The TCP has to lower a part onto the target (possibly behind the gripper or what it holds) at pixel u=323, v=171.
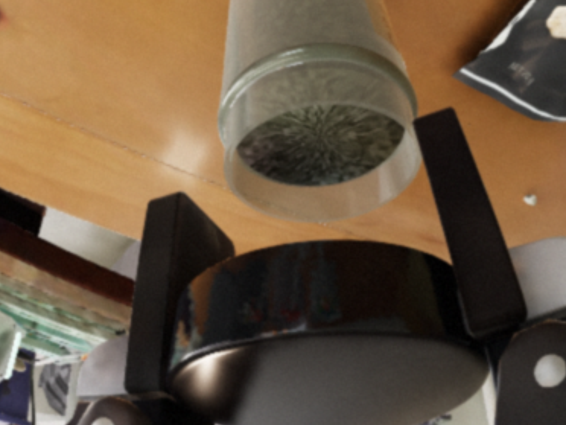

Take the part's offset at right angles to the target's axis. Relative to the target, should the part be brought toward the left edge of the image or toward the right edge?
It should be brought toward the right edge.
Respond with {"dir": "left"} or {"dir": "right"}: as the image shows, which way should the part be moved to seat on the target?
{"dir": "right"}
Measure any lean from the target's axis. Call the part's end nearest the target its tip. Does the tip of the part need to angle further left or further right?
Further left
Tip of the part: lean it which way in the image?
Left
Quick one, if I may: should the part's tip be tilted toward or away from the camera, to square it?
Toward
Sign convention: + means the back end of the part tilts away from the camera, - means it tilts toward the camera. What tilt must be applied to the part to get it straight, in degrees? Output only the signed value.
+9
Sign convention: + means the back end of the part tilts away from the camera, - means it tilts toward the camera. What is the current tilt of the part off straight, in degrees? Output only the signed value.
-9
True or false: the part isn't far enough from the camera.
True
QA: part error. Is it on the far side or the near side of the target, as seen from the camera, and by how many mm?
Near side, 6.6 mm
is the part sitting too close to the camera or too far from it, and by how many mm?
too close to the camera, 6.6 mm
